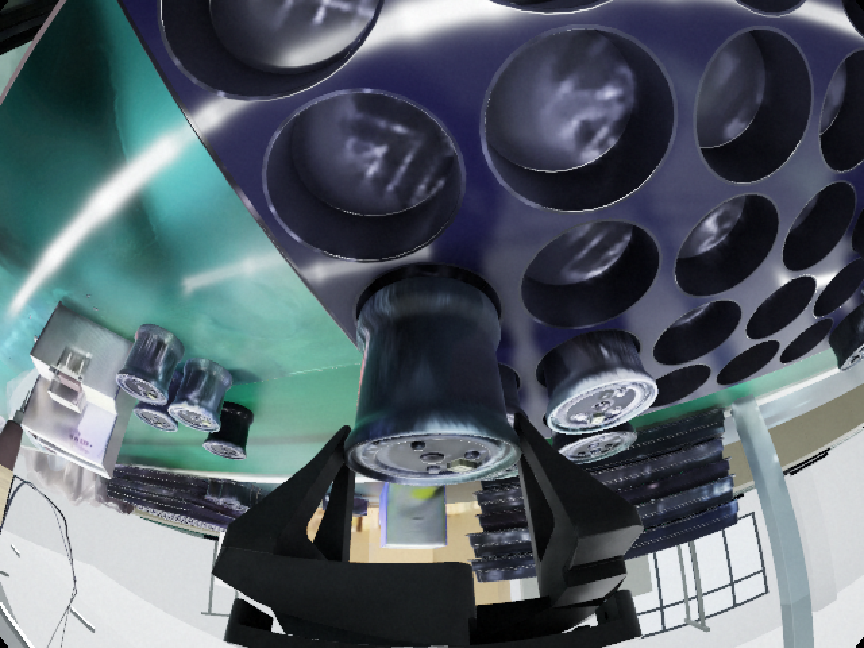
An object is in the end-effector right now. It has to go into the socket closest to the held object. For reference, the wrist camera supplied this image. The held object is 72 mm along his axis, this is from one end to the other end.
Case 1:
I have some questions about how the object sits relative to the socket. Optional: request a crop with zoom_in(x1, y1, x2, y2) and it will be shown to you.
zoom_in(230, 190, 580, 540)
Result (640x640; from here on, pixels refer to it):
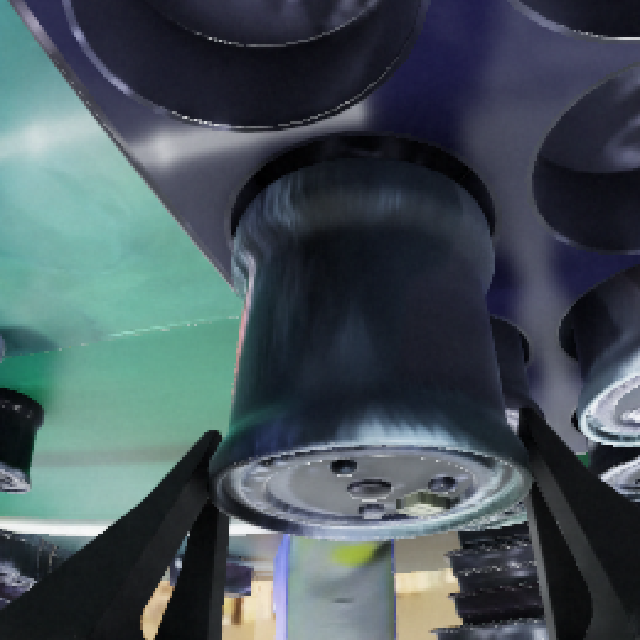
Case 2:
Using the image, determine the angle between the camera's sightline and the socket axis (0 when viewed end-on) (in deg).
50
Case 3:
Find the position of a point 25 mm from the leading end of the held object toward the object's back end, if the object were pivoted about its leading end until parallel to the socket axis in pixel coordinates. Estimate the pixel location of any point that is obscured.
(363, 324)
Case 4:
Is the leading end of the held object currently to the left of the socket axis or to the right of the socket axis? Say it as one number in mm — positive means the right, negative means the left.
0
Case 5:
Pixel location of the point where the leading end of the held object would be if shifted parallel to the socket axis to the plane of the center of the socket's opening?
(362, 241)
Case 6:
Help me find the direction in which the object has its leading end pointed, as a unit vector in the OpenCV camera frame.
[-0.03, -0.77, 0.63]
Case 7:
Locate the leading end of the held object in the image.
(362, 247)
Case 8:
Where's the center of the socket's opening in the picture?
(363, 233)
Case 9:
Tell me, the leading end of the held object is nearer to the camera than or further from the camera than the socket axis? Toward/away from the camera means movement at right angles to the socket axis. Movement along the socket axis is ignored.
further
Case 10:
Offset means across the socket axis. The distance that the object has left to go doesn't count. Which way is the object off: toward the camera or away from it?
Away from the camera, 3 mm.
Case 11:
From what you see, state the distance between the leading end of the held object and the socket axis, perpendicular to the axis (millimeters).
3
